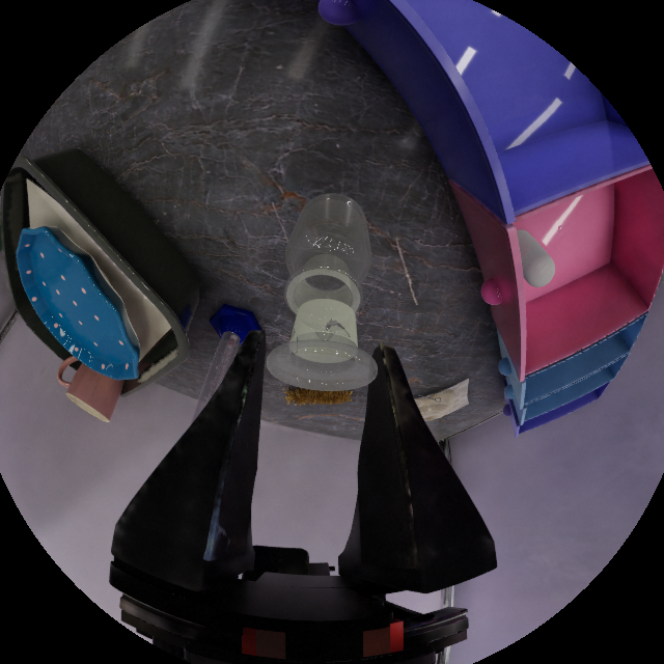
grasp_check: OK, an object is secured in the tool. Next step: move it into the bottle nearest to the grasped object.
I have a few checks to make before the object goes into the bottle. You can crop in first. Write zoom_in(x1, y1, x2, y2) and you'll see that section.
zoom_in(250, 200, 450, 400)
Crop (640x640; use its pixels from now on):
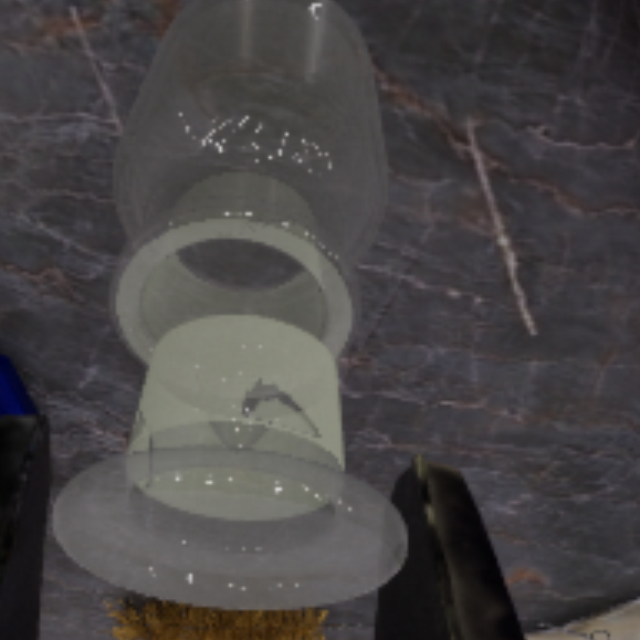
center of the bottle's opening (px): [232, 317]
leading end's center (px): [243, 371]
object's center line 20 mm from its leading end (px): [230, 527]
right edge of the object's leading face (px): [336, 381]
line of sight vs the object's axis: 57°
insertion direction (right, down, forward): [0.05, -0.75, 0.66]
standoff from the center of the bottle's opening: 13 mm
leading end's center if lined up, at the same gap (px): [224, 386]

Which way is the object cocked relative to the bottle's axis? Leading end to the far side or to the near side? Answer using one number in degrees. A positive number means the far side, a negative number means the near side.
-11

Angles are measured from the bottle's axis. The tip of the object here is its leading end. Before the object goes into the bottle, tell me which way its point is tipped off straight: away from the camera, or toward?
Toward

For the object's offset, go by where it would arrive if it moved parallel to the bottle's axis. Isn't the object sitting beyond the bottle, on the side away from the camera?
No

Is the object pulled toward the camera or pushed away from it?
pulled
